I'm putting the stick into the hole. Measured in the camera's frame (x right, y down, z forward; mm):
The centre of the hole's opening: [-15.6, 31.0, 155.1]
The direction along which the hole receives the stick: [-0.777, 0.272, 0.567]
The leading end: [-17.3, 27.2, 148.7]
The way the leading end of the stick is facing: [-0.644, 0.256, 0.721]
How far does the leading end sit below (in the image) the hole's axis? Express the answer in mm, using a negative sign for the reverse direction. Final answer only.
-3.0

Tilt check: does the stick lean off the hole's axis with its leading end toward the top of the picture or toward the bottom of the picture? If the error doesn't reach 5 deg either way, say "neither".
neither

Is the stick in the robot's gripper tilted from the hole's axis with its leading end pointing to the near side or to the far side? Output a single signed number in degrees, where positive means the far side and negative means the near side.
12

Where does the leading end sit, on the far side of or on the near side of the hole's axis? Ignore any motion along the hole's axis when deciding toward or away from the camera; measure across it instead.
Near side
